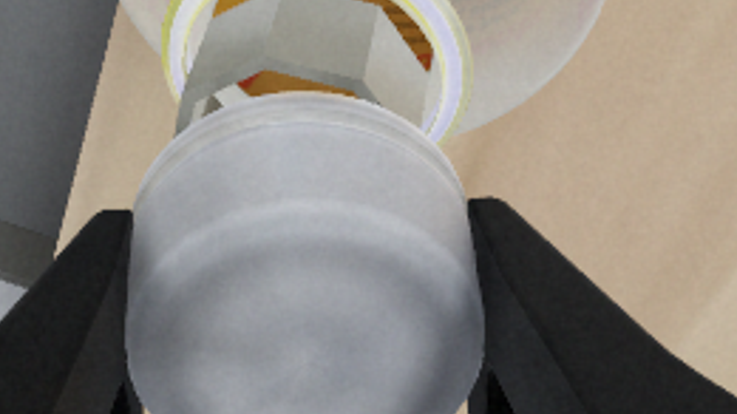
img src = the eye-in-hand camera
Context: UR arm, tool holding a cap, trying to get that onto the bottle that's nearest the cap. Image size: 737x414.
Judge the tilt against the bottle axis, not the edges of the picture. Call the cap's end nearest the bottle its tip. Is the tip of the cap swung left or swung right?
It's swung left.
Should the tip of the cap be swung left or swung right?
It should be swung right.
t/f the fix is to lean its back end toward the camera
false
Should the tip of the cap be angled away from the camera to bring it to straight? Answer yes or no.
no
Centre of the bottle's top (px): (289, 161)
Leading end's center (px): (300, 236)
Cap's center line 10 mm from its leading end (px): (303, 310)
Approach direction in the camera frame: [0.16, -0.60, 0.79]
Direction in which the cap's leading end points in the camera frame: [-0.03, -0.53, 0.85]
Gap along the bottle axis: 9.5 mm
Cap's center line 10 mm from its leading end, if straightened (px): (280, 318)
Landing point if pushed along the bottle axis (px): (316, 167)
